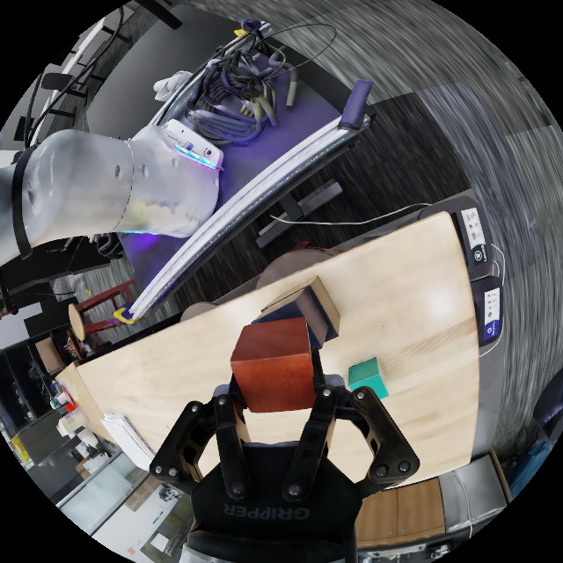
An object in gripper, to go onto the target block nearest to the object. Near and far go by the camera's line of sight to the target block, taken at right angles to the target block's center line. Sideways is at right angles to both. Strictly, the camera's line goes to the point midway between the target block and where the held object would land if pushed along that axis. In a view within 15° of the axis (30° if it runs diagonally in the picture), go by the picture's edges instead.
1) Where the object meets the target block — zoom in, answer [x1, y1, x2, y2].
[220, 280, 380, 440]
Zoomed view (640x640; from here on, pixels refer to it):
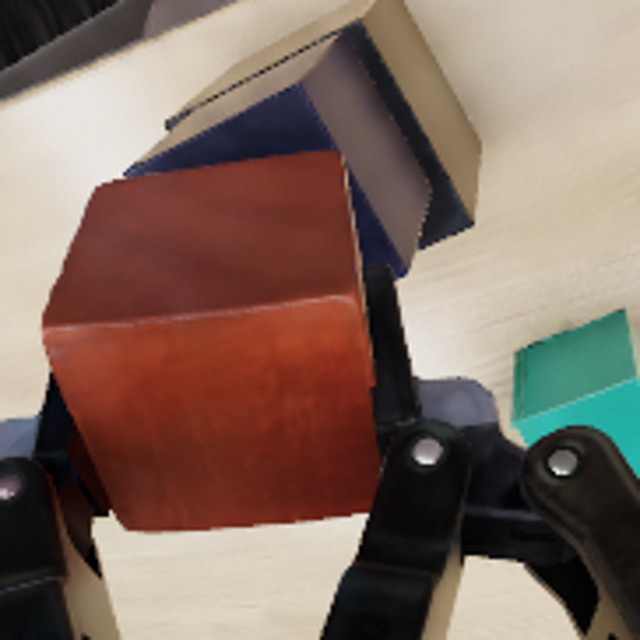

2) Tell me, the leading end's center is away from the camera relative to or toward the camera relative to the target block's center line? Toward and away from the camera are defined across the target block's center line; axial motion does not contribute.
away

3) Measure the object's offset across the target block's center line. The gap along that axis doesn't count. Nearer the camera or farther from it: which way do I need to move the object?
Nearer the camera.

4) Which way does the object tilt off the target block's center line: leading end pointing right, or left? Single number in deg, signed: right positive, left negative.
-15.3

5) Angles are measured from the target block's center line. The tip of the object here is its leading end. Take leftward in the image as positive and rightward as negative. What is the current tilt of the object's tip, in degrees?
15.3°

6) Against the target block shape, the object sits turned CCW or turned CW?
CW

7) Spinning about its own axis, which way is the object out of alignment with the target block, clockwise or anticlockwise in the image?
It's out clockwise.
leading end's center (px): [240, 268]
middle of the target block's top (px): [261, 225]
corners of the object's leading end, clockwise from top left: [94, 179], [341, 142], [374, 344], [154, 371]
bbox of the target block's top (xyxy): [120, 83, 411, 346]
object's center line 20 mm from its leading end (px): [235, 326]
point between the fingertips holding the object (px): [235, 304]
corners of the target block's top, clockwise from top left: [120, 173], [301, 83], [411, 276], [227, 346]
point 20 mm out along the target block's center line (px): [234, 266]
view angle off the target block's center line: 29.9 deg
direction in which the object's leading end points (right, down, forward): [0.04, -0.29, 0.95]
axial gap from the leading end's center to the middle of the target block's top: 14.6 mm
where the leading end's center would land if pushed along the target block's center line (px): [259, 238]
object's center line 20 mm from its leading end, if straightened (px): [209, 316]
